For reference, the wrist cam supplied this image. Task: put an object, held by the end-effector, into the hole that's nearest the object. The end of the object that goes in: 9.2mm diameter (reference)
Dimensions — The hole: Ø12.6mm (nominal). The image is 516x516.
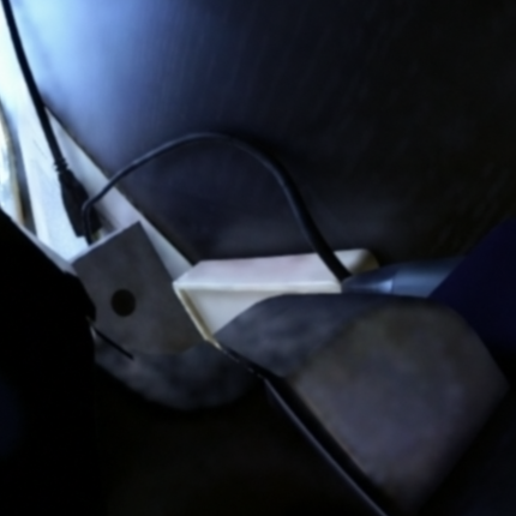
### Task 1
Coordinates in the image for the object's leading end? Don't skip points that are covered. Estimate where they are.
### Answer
[348, 288]

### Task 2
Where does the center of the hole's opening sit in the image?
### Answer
[123, 302]

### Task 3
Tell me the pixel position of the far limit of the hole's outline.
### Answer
[135, 302]

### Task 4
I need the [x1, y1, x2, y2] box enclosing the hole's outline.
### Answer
[110, 289, 135, 316]

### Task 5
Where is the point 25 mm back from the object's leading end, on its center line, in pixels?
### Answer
[425, 287]

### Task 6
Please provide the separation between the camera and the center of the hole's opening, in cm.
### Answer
22.3 cm

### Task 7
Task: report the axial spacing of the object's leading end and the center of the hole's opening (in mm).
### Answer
143.5 mm

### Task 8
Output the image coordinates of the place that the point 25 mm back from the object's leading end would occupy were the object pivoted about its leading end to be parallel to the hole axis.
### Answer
[449, 276]

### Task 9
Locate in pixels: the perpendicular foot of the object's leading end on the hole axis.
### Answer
[349, 290]

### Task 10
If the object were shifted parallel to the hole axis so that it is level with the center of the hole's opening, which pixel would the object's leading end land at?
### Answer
[123, 301]

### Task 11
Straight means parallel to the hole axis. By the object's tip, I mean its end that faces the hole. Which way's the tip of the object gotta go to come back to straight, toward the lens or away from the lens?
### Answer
Toward

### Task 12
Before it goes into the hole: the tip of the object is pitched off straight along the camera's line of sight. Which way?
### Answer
Away from the lens

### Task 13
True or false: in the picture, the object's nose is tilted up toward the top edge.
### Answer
True

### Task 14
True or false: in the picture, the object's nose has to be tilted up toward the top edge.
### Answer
False

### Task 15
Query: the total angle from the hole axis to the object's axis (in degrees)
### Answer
15.7°
